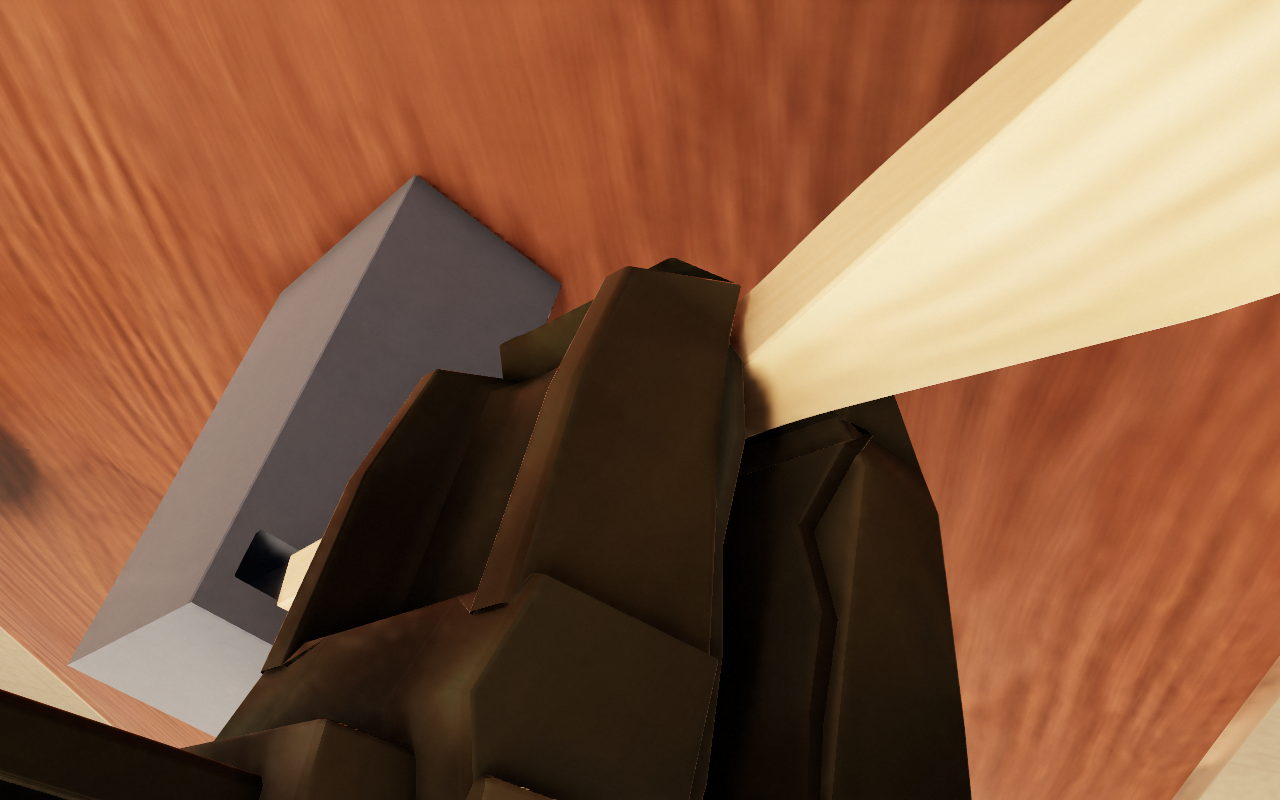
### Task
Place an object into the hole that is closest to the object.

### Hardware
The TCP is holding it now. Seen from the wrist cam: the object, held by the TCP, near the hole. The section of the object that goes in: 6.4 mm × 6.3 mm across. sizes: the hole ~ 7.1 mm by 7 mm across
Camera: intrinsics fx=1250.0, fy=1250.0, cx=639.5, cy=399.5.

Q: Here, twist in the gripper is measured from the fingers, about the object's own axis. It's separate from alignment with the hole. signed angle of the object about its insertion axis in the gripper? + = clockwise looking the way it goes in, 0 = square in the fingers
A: -2°
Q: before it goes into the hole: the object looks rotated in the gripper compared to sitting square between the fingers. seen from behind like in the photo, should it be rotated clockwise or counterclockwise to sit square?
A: clockwise
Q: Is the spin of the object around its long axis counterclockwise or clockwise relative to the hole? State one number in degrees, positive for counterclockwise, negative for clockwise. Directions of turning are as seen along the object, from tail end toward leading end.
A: 9
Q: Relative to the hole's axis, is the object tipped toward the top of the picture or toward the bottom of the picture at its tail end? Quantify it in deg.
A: up, 1°
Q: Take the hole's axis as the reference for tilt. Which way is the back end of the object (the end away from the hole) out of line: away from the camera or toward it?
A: Away from the camera
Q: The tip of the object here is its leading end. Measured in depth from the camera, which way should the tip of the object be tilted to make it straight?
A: Away from the camera
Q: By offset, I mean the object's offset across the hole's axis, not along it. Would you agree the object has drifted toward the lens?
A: Yes
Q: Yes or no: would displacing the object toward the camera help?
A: No
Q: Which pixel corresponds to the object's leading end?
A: (309, 590)
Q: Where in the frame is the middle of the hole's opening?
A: (270, 565)
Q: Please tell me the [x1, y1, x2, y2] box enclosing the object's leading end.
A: [274, 554, 342, 626]
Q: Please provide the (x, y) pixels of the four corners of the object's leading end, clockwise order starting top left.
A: (289, 554), (342, 574), (328, 626), (274, 607)
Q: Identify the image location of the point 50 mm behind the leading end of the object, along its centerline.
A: (601, 449)
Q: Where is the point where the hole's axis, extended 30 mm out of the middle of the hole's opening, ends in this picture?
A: (382, 508)
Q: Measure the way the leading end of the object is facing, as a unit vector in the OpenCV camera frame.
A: [-0.64, 0.32, 0.70]
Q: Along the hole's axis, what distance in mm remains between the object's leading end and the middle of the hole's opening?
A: 26.8 mm
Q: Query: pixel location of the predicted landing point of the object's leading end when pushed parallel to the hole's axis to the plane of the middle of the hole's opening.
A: (213, 633)
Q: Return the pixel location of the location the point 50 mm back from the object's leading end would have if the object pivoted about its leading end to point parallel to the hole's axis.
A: (591, 465)
